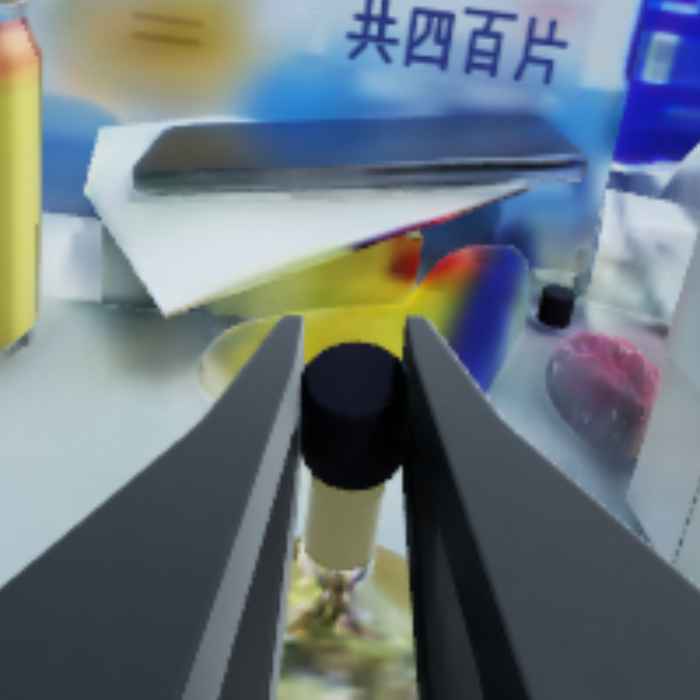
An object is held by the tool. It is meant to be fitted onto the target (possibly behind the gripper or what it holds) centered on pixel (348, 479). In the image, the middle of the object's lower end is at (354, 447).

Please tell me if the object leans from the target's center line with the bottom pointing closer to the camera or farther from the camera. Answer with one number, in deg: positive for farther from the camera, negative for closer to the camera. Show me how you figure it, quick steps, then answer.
If it were straight, the object would be seen about 53° from end-on
It's seen about 39° from end-on
Its top leans 53 - 39 = 14° closer to the camera, so its bottom points farther from the camera
Answer: +14

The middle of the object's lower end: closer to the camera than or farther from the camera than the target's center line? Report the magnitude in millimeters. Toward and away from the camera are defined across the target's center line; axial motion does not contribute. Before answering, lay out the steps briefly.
Bottom at (354, 447), target at (348, 479)
Gap along the axis ≈ 9.7 mm
Pushed straight on, it lands at (345, 503)
Its miss has a component of 23.7 px closer to the camera
Scale that way ≈ 4.71 px/mm
Offset = 23.7 / 4.71 = 5.0 mm
Answer: Closer, 5.0 mm

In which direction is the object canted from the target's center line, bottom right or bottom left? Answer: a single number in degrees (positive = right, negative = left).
+5
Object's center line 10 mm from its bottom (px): (355, 397)
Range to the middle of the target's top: 13.0 cm
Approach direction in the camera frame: [-0.14, 0.94, 0.30]
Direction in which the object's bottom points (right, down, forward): [-0.04, 0.86, 0.51]
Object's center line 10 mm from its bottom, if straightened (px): (363, 386)
